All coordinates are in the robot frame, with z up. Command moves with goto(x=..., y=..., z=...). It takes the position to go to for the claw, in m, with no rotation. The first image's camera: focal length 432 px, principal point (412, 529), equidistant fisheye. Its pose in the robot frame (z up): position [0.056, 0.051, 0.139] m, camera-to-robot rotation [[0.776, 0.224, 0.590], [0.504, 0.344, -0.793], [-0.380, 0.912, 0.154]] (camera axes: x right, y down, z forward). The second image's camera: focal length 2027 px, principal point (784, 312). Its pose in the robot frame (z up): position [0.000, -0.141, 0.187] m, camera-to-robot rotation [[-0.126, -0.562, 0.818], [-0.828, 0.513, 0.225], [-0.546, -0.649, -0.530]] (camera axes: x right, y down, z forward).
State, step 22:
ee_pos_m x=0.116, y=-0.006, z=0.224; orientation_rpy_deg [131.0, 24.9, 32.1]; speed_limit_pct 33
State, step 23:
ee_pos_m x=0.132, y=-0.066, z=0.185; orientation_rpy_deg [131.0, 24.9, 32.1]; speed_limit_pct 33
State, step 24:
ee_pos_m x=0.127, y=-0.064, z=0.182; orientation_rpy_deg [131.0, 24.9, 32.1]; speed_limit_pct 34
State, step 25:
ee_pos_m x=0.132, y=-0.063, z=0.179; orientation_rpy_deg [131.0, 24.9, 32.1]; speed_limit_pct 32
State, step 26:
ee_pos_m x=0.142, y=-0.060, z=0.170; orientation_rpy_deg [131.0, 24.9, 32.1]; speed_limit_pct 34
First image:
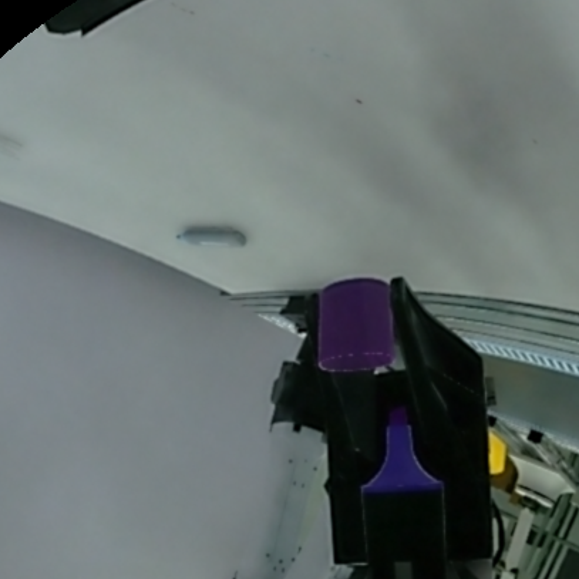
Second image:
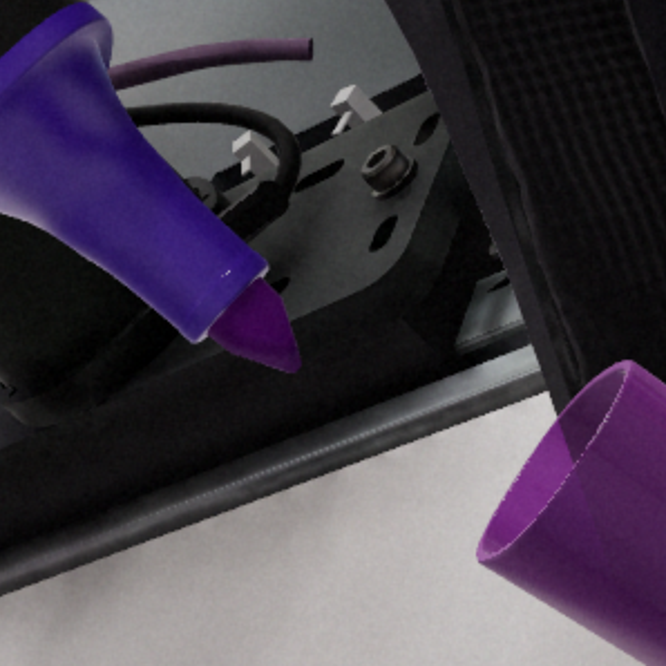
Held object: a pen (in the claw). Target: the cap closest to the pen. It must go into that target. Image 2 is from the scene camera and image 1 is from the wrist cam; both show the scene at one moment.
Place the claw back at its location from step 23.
goto(x=0.132, y=-0.066, z=0.185)
